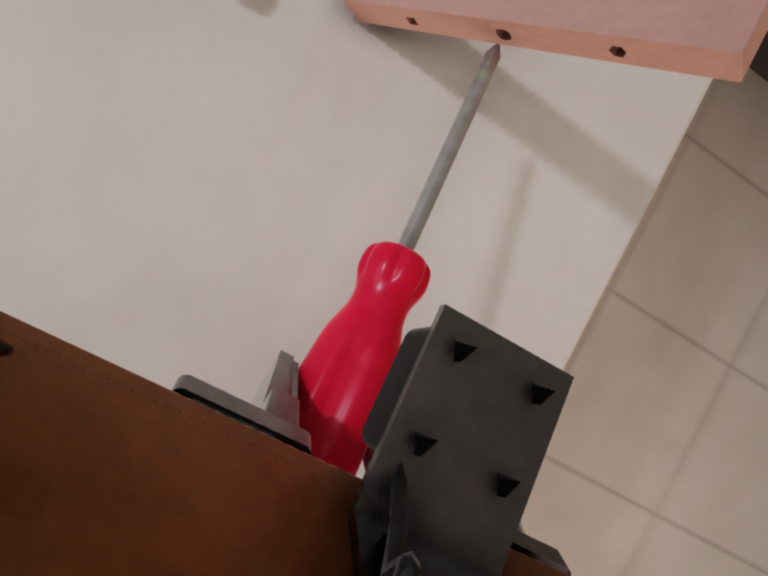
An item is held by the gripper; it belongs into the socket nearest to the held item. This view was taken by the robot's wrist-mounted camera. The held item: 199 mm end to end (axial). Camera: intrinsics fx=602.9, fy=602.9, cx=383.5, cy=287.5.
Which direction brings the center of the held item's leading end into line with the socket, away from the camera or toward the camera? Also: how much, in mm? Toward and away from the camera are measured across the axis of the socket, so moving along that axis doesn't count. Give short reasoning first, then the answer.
Leading end at [497, 44], socket at [503, 34]
Gap along the axis ≈ 3.3 mm
Pushed straight in, it lands at [502, 37]
Its miss has a component of 2.8 px away from the camera
Scale that way ≈ 1.37 px/mm
Offset = 2.8 / 1.37 = 2.0 mm
Answer: toward, 2.0 mm

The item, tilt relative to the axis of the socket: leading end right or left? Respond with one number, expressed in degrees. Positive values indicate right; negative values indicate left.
-3

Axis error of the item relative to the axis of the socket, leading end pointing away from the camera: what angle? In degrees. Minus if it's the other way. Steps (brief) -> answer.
If it were straight, the item would be seen about 63° from end-on
It's seen about 48° from end-on
Its back end leans 63 - 48 = 15° toward the camera, so its leading end points away from the camera
Answer: 15

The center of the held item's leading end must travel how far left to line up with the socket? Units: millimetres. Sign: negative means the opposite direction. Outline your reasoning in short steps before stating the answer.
Leading end at [497, 44], socket at [503, 34]
Gap along the axis ≈ 3.3 mm
Pushed straight in, it lands at [502, 37]
Its miss has a component of 0.3 px left
Scale that way ≈ 2.68 px/mm
Offset = 0.3 / 2.68 = 0.1 mm
Answer: -0.1

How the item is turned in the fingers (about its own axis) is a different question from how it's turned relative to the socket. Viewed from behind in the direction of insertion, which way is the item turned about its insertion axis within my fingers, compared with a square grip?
Clockwise

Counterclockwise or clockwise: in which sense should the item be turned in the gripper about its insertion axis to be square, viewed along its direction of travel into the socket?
Counterclockwise
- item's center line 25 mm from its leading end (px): [474, 96]
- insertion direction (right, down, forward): [0.47, -0.88, 0.05]
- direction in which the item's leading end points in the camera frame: [0.40, -0.87, 0.30]
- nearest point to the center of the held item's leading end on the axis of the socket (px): [499, 42]
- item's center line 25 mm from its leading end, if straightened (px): [467, 102]
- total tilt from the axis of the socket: 15 degrees
